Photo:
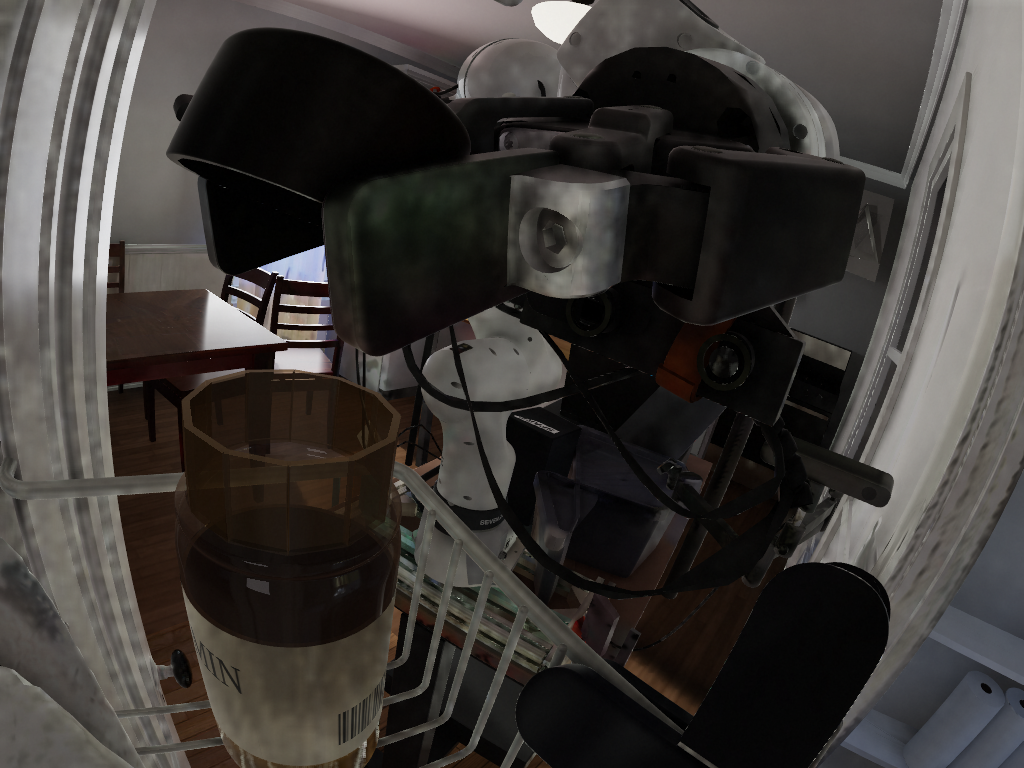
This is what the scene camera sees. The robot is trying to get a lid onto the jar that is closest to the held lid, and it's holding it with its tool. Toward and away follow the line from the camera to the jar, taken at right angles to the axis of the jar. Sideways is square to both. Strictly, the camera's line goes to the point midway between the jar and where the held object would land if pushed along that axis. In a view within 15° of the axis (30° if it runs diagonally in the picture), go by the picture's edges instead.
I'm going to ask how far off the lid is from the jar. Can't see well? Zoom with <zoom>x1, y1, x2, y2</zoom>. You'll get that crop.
<zoom>0, 0, 620, 620</zoom>
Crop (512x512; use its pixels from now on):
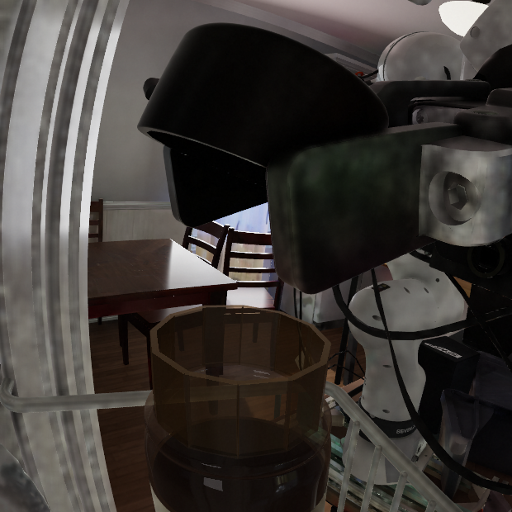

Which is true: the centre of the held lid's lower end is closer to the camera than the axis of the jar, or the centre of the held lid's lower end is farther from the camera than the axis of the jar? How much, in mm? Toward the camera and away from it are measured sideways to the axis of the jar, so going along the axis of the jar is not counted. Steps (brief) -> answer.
Bottom at (243, 171), jar at (241, 336)
Gap along the axis ≈ 33.0 mm
Pushed straight on, it lands at (225, 333)
Its miss has a component of 2.7 px farther from the camera
Scale that way ≈ 1.98 px/mm
Offset = 2.7 / 1.98 = 1.4 mm
Answer: 1.4 mm farther

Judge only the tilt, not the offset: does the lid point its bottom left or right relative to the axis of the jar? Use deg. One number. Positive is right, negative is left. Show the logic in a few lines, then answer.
Bottom at (243, 171)
10 mm back along its center line: (265, 123)
If it were straight, that would be at (252, 119)
The difference has a component of 12.7 px right
At about 5.19 px/mm, that's 12.7 / 5.19 = 2.4 mm
Its top leans asin(2.4 / 10) = 14° that way, so its bottom points left
Answer: -14

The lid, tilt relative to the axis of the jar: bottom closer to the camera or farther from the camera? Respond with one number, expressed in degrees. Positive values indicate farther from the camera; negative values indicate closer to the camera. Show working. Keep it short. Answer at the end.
If it were straight, the lid would be seen about 87° from end-on
It's seen about 95° from end-on
Its top leans 95 - 87 = 8° farther from the camera, so its bottom points closer to the camera
Answer: -8

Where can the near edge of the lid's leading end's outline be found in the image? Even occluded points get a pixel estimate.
(247, 158)

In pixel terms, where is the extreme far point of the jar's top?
(242, 304)

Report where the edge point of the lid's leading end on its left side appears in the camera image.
(139, 132)

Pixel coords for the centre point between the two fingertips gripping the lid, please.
(204, 203)

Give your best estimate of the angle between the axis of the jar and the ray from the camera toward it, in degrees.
66

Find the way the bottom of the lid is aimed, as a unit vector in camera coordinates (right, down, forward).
[-0.38, 0.92, 0.08]
